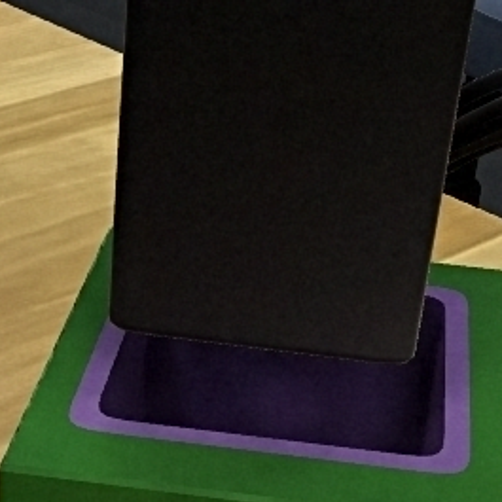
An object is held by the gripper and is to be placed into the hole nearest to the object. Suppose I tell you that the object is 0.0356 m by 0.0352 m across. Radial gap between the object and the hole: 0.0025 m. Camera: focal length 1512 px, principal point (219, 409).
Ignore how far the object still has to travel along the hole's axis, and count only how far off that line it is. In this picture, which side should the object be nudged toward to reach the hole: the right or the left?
It should be nudged toward the right.

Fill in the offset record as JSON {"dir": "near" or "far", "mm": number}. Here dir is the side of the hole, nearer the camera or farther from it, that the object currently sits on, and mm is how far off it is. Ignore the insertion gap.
{"dir": "far", "mm": 1}

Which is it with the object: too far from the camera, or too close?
Too far from the camera, 1 mm.

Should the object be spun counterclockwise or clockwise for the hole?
Clockwise

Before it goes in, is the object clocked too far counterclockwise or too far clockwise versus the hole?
counterclockwise

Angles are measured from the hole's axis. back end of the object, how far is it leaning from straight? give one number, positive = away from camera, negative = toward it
+3°
